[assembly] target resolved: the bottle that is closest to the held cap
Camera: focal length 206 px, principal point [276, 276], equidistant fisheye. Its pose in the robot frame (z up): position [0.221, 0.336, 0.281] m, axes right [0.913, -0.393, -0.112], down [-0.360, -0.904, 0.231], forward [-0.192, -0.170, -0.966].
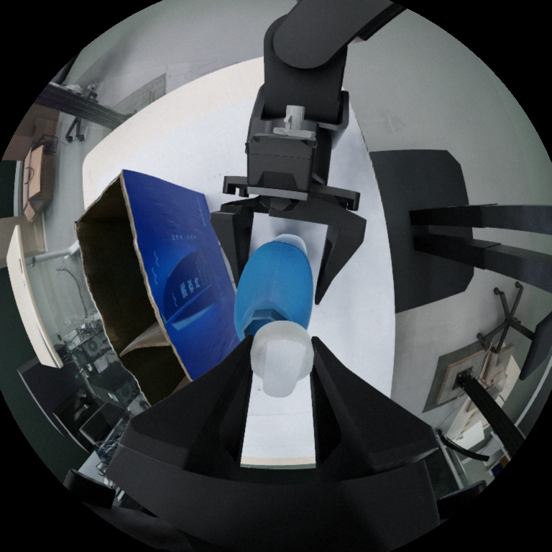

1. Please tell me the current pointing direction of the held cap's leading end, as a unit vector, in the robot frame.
[-0.05, 0.10, -0.99]
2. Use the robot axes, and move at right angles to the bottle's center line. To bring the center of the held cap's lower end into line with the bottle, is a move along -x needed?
yes
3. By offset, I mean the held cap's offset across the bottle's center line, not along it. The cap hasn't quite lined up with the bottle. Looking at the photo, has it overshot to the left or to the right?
It has overshot to the right.
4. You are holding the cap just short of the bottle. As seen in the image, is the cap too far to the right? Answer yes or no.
Yes
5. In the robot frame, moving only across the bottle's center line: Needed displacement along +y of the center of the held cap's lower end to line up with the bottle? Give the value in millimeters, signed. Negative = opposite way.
6.7
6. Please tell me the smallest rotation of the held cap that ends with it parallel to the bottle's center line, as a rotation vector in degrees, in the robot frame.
[-5, -3, 0]
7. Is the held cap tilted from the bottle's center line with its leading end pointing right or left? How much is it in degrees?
5° left
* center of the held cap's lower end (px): [282, 345]
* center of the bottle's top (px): [264, 337]
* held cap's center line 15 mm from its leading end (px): [281, 363]
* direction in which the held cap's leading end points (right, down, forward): [0.03, -0.30, 0.95]
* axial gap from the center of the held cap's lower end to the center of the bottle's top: 2.4 mm
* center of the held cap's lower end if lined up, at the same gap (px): [263, 339]
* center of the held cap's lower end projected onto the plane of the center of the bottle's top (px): [282, 343]
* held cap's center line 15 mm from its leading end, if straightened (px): [279, 361]
